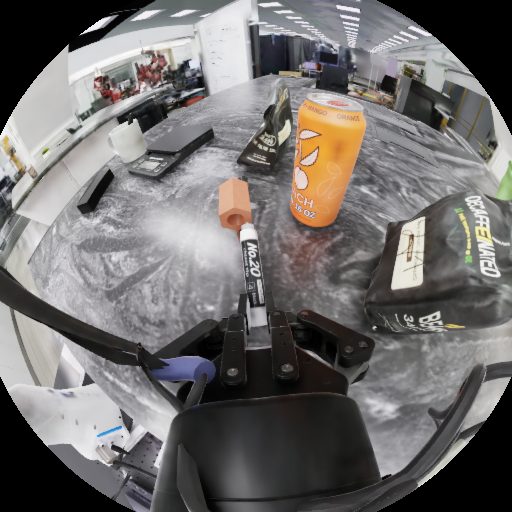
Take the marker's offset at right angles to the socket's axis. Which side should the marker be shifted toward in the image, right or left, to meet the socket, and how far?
Left, 11.4 mm
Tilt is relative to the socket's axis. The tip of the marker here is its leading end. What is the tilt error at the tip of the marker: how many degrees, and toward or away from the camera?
18° toward the camera
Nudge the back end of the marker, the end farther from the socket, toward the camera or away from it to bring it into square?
Toward the camera
